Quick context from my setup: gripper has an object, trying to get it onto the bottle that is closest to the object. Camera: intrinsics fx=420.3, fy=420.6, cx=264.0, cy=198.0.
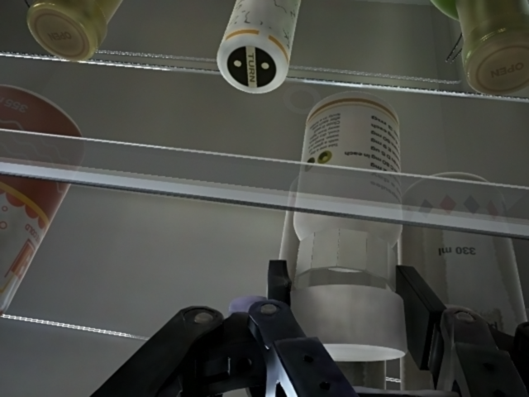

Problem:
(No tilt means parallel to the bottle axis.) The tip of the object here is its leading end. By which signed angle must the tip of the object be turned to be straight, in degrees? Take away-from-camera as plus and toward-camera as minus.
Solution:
+6°
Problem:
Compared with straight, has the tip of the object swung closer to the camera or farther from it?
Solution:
closer
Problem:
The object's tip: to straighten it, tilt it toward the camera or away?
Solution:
Away, by 6°.
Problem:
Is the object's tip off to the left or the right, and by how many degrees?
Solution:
The left, 6°
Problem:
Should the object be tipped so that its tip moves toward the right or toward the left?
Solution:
Its tip should move toward the right.
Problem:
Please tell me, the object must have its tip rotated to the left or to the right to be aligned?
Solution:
To the right.
